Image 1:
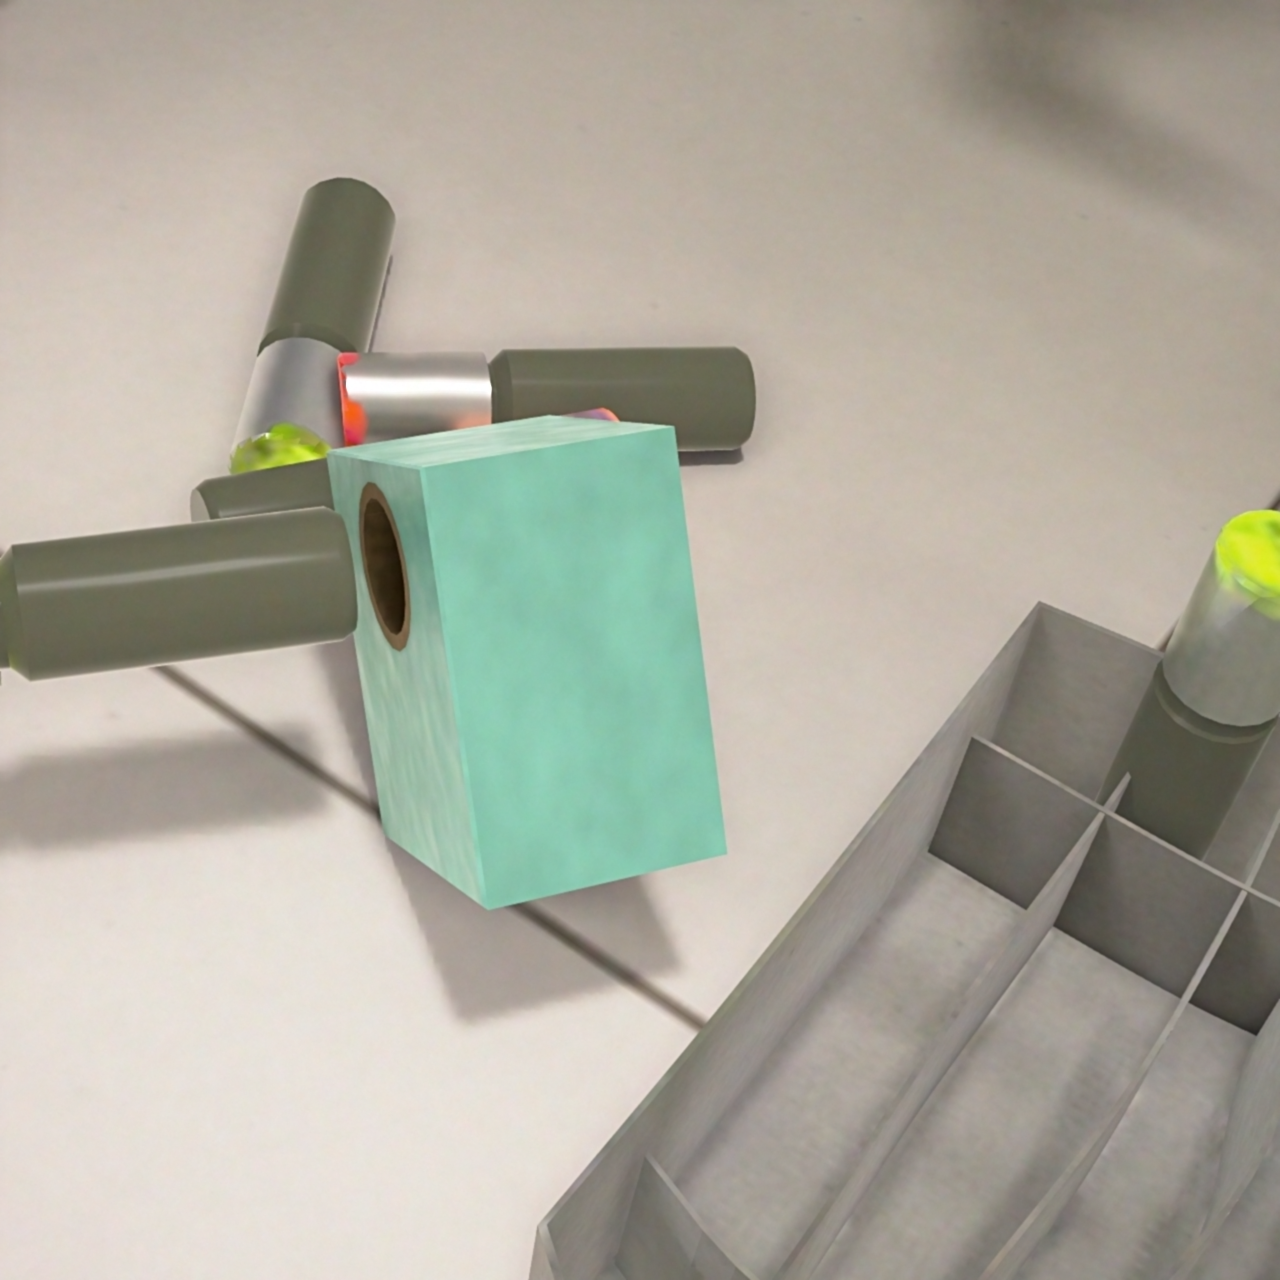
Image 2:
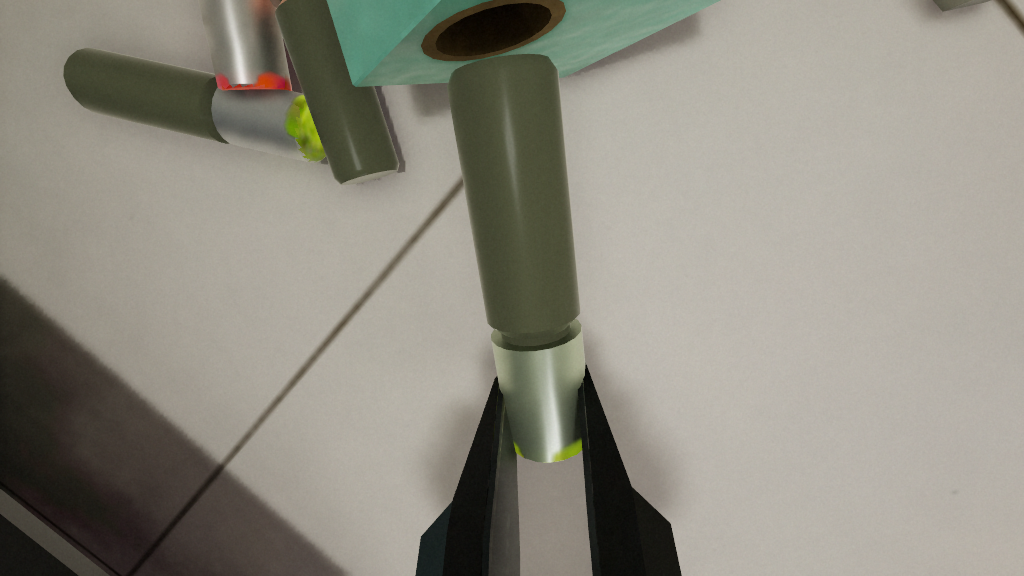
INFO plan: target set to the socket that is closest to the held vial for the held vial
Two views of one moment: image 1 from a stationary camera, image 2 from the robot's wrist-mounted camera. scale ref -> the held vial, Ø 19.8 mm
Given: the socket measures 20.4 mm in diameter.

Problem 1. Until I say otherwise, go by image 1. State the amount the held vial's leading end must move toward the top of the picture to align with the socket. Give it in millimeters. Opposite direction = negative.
-0.2
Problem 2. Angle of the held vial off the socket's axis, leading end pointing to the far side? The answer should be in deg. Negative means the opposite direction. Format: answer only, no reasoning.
-6
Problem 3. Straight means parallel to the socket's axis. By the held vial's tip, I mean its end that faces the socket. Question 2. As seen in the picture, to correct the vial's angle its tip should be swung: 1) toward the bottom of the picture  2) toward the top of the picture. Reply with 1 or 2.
2
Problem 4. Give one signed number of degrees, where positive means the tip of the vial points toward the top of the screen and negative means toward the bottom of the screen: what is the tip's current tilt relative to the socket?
-3
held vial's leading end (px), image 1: [346, 571]
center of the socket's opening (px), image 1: [384, 566]
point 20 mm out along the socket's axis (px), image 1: [252, 590]
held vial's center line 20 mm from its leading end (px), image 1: [210, 589]
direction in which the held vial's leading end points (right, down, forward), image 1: [0.96, -0.14, 0.25]
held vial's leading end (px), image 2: [500, 68]
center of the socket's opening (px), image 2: [493, 32]
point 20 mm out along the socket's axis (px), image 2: [519, 150]
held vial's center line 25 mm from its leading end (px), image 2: [519, 209]
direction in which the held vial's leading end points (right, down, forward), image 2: [-0.14, -0.94, -0.30]
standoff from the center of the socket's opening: 5.8 mm
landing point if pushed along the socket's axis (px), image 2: [492, 32]
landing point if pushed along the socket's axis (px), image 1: [384, 565]
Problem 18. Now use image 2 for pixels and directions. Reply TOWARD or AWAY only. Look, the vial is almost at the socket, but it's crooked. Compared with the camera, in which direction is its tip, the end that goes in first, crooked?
TOWARD
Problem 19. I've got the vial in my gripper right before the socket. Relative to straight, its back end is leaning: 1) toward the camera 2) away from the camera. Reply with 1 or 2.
2
